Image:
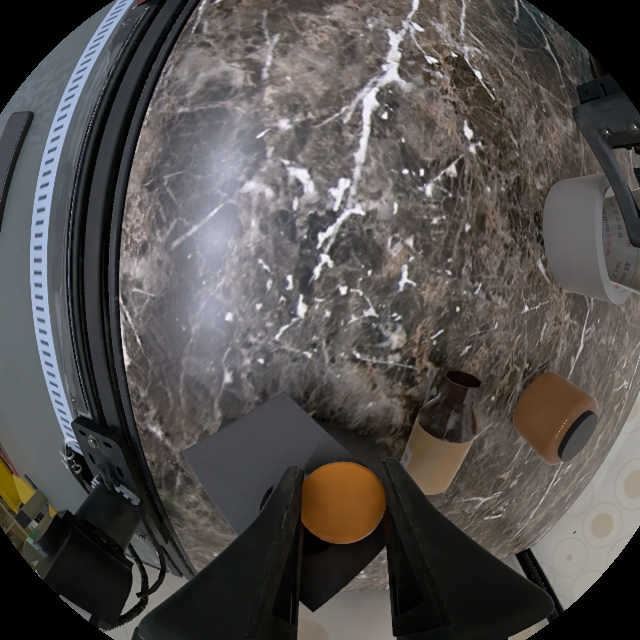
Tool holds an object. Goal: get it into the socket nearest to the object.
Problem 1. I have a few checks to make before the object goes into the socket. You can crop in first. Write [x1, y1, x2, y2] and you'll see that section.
[230, 360, 510, 640]
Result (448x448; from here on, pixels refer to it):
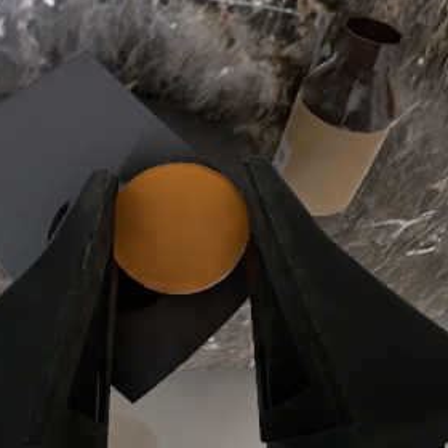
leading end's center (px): [180, 234]
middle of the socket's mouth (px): [119, 245]
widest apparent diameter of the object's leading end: 129 px
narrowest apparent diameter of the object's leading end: 115 px
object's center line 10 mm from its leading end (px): [178, 227]
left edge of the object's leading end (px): [115, 236]
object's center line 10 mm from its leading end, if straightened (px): [187, 226]
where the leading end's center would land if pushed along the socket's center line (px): [177, 237]
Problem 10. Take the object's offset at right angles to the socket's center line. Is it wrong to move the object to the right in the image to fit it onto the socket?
Yes
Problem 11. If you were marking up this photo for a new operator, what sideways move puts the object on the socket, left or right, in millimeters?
Left, 15.2 mm
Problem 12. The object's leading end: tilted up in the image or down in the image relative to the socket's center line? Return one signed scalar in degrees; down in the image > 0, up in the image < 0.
0.0
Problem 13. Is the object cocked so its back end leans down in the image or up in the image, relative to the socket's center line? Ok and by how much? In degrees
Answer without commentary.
0.0 degrees
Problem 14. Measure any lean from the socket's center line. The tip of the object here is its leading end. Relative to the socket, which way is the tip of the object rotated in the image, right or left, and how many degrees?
Right, 11.8 degrees
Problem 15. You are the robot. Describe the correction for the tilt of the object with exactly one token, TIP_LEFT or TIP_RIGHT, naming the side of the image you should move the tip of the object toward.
TIP_LEFT
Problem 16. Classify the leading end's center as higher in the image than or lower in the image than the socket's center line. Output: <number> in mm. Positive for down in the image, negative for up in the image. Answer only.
-2.5
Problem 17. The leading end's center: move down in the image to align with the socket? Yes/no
yes
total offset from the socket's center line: 15.4 mm
